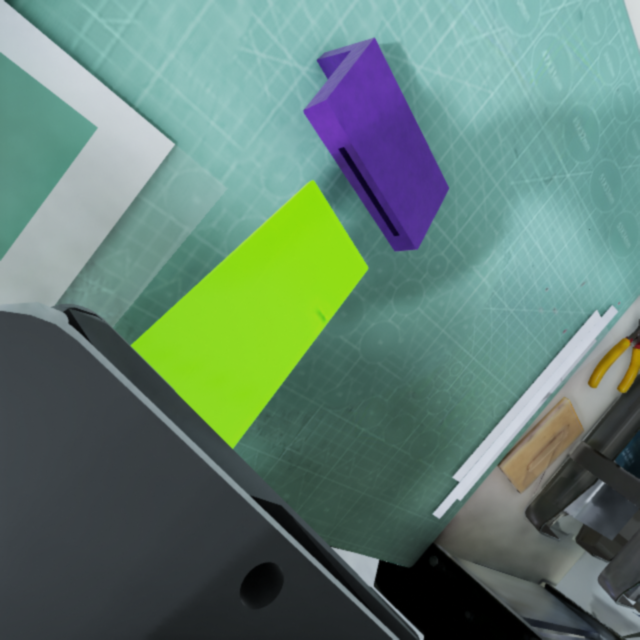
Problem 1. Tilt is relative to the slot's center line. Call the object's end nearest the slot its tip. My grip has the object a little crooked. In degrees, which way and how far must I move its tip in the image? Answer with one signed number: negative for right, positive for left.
6.7°
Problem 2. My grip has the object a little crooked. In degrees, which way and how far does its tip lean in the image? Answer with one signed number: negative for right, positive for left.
-6.7°
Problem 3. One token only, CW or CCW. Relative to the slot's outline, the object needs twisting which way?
CW
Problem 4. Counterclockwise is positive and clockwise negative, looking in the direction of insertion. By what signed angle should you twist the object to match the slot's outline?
-6.4°
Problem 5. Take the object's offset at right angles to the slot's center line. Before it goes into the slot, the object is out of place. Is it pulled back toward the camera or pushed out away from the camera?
Pushed out
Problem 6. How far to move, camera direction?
15.8 mm toward the camera.
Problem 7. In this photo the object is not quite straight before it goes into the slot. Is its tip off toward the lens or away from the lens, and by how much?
Away from the lens, 10.2°
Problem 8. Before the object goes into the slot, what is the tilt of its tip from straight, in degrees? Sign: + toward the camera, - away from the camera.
-10.2°
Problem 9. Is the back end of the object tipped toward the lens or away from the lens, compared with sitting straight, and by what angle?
Toward the lens, 10.2°
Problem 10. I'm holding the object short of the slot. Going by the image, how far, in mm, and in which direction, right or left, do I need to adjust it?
4.1 mm, right
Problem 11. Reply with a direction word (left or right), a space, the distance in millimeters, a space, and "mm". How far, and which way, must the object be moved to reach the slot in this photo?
right 4.1 mm
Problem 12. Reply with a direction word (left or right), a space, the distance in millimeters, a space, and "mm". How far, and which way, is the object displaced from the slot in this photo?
left 4.1 mm
